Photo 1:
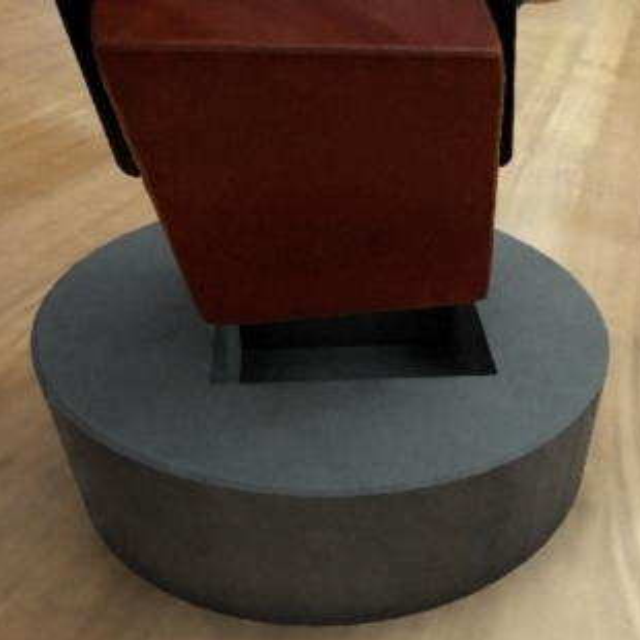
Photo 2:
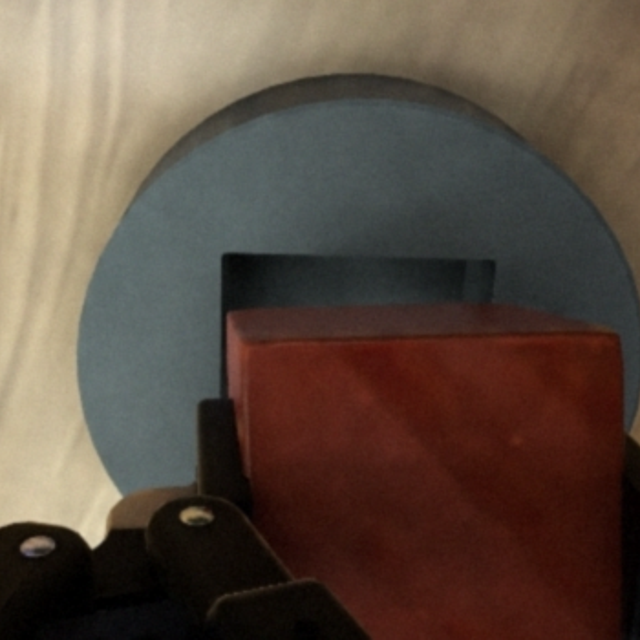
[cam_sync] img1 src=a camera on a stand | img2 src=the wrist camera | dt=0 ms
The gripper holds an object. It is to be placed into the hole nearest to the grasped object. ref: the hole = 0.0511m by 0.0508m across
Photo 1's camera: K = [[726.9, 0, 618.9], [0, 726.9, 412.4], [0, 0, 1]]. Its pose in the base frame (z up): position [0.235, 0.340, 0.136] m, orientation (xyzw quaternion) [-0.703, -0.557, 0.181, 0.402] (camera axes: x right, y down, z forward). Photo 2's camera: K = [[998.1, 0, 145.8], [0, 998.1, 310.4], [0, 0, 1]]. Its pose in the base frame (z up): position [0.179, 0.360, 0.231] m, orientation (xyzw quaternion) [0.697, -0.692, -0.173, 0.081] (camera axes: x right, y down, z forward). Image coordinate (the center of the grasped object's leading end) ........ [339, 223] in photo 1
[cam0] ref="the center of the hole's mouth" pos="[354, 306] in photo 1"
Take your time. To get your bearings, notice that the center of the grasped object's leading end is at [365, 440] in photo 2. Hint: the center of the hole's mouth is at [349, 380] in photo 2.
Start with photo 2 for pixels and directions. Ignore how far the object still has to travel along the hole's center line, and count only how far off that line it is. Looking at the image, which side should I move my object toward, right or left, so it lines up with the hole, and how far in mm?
Left, 1.2 mm
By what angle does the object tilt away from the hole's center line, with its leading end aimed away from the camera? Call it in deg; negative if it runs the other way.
14
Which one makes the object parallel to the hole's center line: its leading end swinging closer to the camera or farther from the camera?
Closer
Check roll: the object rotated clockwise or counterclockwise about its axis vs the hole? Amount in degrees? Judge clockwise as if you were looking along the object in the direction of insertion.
3 degrees counterclockwise
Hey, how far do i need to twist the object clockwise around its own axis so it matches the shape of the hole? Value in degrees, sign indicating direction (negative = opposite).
3
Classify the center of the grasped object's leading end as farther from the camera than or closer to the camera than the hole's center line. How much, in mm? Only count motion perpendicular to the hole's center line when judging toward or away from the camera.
4.8 mm farther
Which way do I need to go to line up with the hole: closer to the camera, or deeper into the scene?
Closer to the camera.
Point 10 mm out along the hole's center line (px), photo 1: [353, 263]
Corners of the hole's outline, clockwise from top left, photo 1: [226, 244], [457, 250], [498, 374], [206, 385]
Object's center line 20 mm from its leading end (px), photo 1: [327, 136]
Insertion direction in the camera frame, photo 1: [-0.19, 0.77, 0.61]
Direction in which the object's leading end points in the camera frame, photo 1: [-0.20, 0.56, 0.80]
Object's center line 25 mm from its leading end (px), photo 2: [392, 475]
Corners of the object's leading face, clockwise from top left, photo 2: [225, 308], [503, 300], [504, 571], [233, 575]
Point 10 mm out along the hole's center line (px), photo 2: [353, 402]
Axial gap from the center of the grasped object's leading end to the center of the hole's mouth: 16.4 mm
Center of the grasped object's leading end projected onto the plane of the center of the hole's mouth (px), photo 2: [359, 401]
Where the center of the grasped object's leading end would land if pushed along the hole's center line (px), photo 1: [343, 294]
